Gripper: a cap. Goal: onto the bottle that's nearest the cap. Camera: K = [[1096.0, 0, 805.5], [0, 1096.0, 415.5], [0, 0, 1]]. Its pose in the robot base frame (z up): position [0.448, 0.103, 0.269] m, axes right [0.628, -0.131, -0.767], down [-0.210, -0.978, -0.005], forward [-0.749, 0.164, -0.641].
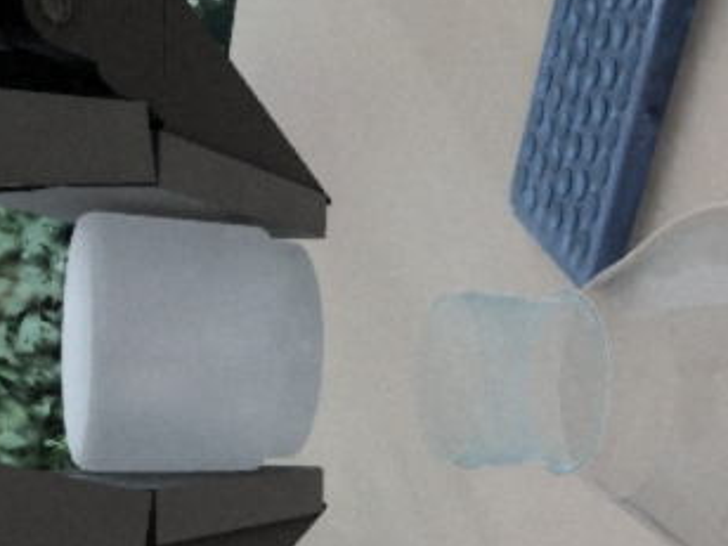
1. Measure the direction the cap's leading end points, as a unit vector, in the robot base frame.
[0.00, -0.01, -1.00]
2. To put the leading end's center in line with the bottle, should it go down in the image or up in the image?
Down
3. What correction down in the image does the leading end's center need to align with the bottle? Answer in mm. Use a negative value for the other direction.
3
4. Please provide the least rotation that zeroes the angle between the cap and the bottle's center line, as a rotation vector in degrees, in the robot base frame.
[0, 0, 0]
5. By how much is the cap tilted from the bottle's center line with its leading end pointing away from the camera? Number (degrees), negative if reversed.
0
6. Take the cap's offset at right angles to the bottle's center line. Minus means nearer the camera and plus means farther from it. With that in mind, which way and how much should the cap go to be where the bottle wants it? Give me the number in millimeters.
-2 mm
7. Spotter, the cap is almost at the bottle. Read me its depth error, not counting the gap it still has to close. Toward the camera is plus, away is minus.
-2 mm
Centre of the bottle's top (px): (460, 379)
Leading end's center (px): (292, 350)
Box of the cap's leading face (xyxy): [264, 242, 324, 457]
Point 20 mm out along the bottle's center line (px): (317, 375)
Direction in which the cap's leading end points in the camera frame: [0.77, 0.01, 0.64]
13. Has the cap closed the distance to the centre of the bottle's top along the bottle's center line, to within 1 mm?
No
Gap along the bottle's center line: 23 mm
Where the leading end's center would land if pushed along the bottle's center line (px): (455, 357)
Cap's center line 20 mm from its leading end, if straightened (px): (119, 343)
